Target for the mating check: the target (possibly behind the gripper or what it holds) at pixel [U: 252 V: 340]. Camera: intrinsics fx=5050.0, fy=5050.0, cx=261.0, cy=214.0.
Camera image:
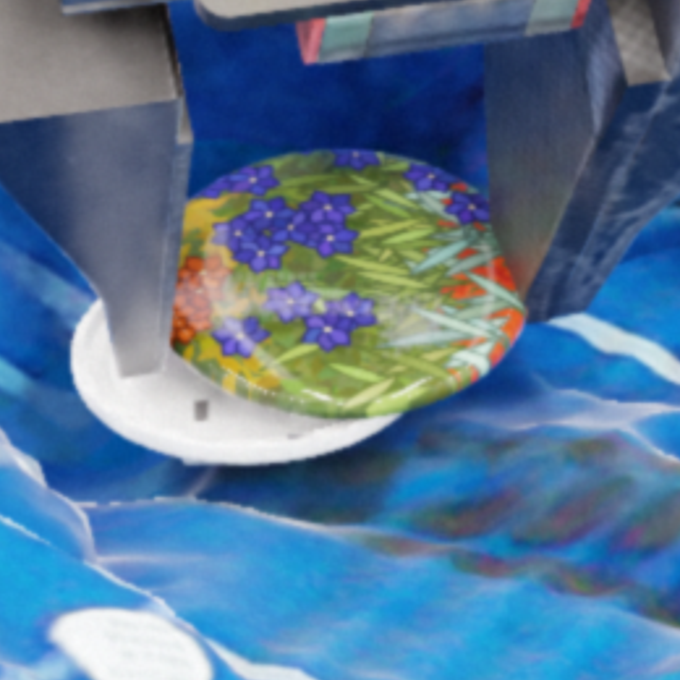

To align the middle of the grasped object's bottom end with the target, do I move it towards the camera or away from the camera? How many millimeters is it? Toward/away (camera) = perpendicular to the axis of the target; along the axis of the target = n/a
towards, 1.9 mm

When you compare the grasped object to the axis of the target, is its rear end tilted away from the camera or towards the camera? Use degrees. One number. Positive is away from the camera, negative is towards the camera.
-10

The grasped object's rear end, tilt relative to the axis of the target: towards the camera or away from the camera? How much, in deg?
towards, 10°

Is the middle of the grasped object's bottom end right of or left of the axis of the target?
right

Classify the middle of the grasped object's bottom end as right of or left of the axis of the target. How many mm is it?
right, 10.3 mm

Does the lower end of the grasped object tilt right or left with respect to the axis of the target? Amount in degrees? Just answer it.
left, 2°

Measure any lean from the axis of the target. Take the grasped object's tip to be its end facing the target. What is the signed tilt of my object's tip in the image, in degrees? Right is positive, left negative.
-2°

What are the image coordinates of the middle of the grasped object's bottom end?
(340, 289)

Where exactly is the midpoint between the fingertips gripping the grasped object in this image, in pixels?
(326, 232)

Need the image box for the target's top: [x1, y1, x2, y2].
[69, 242, 435, 445]

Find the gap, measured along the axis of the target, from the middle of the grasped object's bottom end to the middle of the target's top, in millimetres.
5.1 mm

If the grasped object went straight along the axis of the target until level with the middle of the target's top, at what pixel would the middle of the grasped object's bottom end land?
(342, 327)

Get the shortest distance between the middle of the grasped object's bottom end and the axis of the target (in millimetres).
10.5 mm
